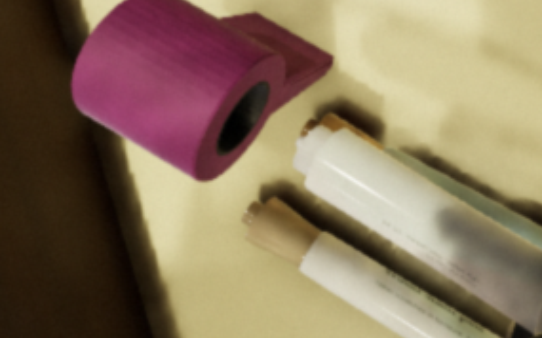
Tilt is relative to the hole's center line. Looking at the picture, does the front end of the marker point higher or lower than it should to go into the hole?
higher

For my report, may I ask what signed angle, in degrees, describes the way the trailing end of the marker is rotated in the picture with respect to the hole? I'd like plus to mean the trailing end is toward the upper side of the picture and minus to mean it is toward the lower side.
-2°

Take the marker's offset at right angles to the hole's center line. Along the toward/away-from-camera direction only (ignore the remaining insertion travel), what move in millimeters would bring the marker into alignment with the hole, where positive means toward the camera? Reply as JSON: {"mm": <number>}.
{"mm": 6.8}

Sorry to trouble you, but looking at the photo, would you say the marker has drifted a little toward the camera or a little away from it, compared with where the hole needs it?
away

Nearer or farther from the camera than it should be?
farther

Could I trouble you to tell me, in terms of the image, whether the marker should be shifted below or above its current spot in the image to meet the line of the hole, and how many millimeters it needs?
Below, 2.1 mm

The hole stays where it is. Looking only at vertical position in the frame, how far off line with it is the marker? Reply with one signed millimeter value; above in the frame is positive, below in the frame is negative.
+2.1 mm

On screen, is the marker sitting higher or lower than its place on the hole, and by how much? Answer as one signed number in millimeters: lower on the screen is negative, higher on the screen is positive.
+2.1 mm

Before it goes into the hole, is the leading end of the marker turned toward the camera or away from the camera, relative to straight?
away
